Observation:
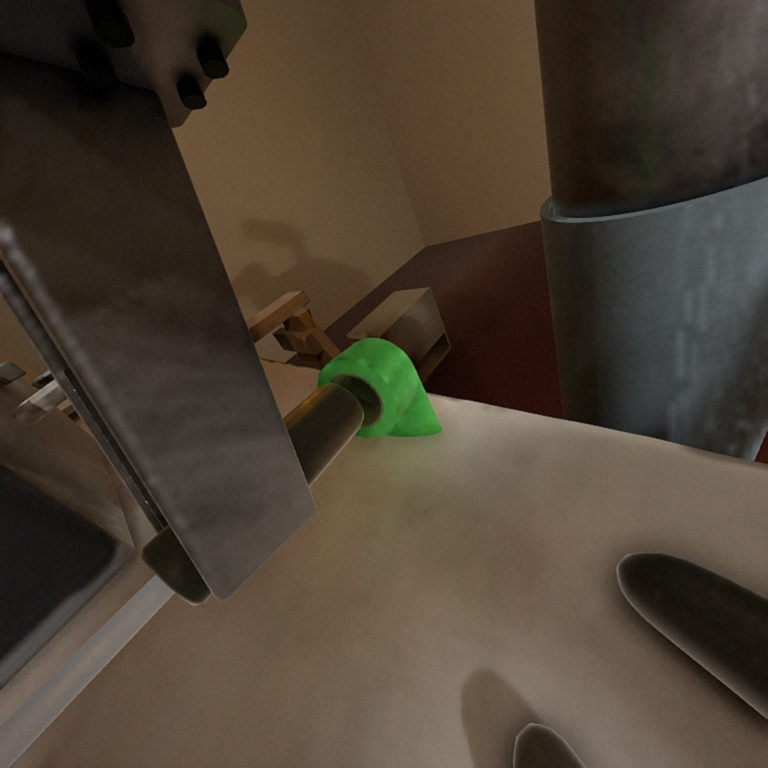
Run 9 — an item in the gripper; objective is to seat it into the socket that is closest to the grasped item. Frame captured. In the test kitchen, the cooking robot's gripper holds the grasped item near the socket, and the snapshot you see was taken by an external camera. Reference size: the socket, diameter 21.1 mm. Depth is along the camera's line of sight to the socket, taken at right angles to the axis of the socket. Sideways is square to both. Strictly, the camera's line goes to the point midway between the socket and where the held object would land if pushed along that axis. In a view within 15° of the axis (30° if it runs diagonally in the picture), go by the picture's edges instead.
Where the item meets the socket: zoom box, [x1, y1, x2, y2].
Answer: [290, 350, 400, 460]
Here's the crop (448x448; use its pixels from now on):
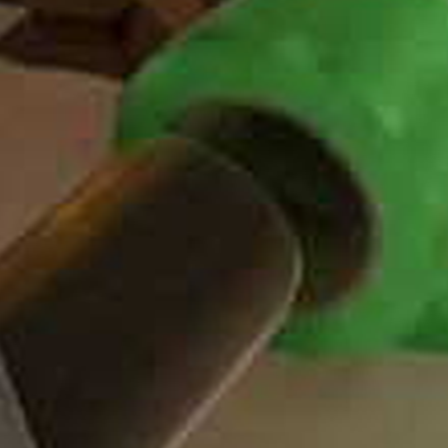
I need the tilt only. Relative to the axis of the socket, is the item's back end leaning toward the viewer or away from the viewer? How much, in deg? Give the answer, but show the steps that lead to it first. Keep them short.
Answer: If it were straight, the item would be seen about 47° from end-on
It's seen about 57° from end-on
Its back end leans 57 - 47 = 10° away from the viewer, so its leading end points toward the viewer
Final answer: Away, 10°
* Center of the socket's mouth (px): [265, 208]
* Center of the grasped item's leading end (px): [224, 208]
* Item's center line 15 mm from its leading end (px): [113, 322]
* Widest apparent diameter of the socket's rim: 235 px
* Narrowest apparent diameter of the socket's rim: 165 px
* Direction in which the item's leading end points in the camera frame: [0.51, -0.57, 0.65]
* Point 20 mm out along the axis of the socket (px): [137, 342]
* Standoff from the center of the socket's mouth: 3.2 mm
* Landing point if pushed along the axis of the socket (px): [242, 190]
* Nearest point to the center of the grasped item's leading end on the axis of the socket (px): [247, 227]
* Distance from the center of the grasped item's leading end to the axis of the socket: 2.6 mm
